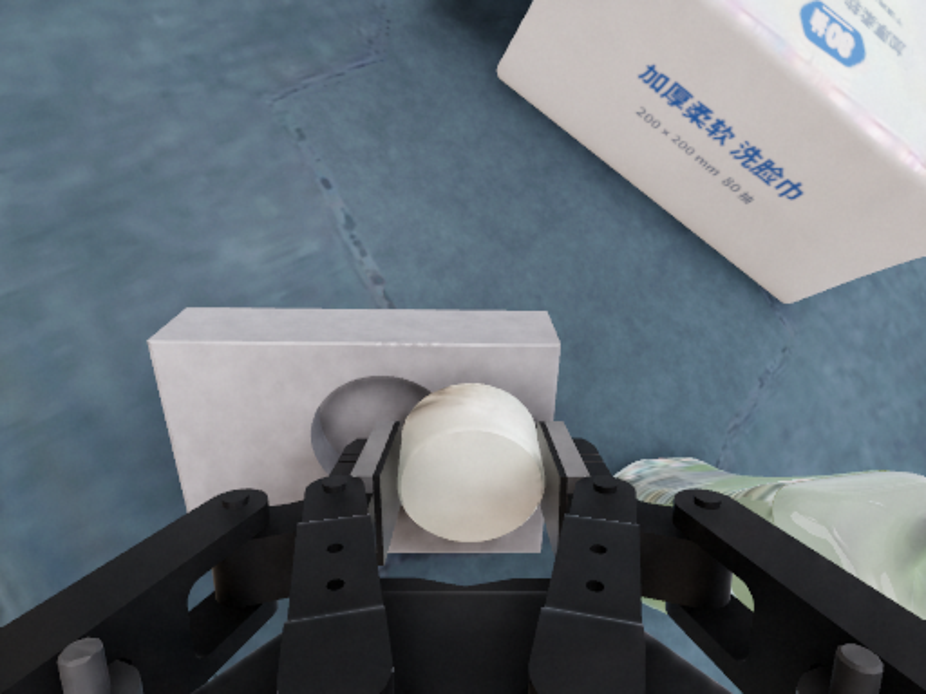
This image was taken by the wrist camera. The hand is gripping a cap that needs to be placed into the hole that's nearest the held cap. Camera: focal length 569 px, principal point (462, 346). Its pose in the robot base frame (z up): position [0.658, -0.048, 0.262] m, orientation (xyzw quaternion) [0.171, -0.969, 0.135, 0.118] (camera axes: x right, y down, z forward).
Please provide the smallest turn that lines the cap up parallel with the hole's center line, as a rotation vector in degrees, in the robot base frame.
[1, 1, 0]
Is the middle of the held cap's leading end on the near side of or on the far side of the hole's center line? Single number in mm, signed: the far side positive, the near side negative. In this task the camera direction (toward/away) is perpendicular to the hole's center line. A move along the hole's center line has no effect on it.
-3.3
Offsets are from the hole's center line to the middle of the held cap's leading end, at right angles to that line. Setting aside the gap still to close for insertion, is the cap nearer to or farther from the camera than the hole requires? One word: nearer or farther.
nearer
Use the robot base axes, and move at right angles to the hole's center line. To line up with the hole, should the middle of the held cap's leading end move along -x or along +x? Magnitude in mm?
+x, 21.9 mm
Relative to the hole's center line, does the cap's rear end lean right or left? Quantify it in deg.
0 degrees
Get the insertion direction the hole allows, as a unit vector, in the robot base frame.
[0.00, -0.65, -0.76]
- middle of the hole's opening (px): (384, 440)
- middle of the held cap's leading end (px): (469, 442)
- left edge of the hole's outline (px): (310, 435)
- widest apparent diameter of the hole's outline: 147 px
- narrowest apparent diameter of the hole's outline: 122 px
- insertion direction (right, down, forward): [-0.02, -0.42, 0.91]
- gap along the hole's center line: 3.0 mm
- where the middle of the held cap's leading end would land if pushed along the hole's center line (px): (468, 436)
